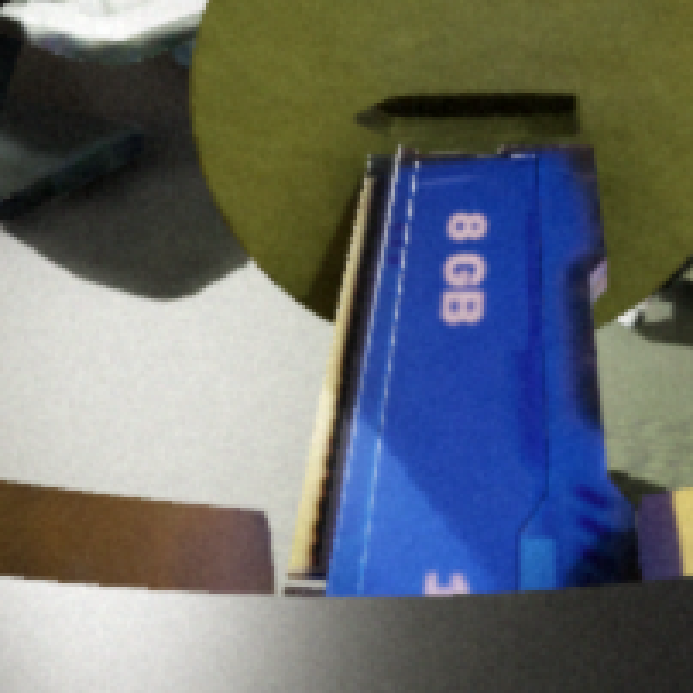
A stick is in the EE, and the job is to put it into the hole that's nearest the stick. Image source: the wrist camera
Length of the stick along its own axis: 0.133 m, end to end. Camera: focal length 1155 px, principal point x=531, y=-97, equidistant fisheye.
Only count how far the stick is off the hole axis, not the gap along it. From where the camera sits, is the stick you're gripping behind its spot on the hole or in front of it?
Behind
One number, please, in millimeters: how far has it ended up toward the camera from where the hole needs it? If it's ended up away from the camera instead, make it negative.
-6 mm
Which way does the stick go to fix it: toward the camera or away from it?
Toward the camera, 6 mm.
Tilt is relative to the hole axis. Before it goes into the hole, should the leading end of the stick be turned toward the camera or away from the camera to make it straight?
away
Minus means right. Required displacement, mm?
2 mm
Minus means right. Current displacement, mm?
-2 mm
